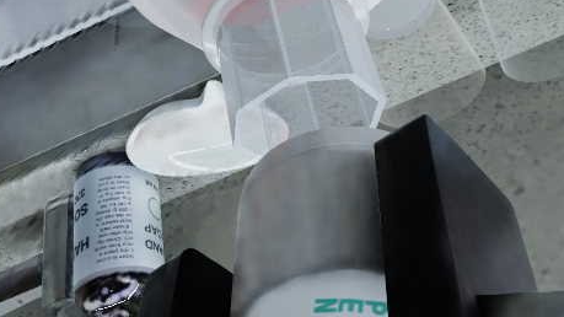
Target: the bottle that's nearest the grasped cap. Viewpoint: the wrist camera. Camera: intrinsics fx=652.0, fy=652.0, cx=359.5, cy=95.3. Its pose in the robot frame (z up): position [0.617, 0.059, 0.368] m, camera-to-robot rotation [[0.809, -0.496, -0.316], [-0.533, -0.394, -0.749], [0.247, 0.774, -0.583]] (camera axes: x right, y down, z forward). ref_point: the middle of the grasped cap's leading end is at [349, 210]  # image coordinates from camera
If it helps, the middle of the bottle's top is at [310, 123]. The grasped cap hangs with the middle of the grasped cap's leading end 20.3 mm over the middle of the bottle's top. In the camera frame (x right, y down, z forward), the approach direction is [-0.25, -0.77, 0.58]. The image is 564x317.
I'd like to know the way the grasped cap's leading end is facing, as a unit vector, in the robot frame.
[0.02, -0.38, -0.92]
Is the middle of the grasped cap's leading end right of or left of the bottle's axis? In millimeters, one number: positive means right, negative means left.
2.6
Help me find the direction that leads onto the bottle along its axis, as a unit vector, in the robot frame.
[0.00, 0.00, -1.00]
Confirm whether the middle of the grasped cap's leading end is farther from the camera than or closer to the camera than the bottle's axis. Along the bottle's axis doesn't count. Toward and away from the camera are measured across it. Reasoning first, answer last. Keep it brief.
Leading end at [349, 210], bottle at [310, 123]
Gap along the axis ≈ 20.3 mm
Pushed straight on, it lands at [321, 105]
Its miss has a component of 14.6 px closer to the camera
Scale that way ≈ 3.34 px/mm
Offset = 14.6 / 3.34 = 4.4 mm
So: Closer
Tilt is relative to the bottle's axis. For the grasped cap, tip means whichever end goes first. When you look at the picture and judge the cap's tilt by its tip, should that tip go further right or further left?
The tip should go further left.
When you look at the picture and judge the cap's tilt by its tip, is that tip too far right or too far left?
The tip is too far right.
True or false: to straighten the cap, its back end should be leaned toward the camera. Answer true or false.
false
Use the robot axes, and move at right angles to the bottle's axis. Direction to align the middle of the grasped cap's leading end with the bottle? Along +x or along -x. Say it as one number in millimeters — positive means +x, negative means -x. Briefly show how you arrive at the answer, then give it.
Move right ≈ -2.6 mm, along [0.88, -0.47, 0.00]
Move farther from the camera ≈ 4.4 mm, along [-0.47, -0.88, 0.00]
x: -2.6 × 0.88 + 4.4 × -0.47 = -4.4 mm
So: -4.4
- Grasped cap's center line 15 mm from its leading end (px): [349, 291]
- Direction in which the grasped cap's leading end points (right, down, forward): [-0.01, -0.57, 0.82]
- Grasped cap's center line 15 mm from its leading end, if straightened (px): [375, 306]
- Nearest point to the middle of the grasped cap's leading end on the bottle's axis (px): [336, 227]
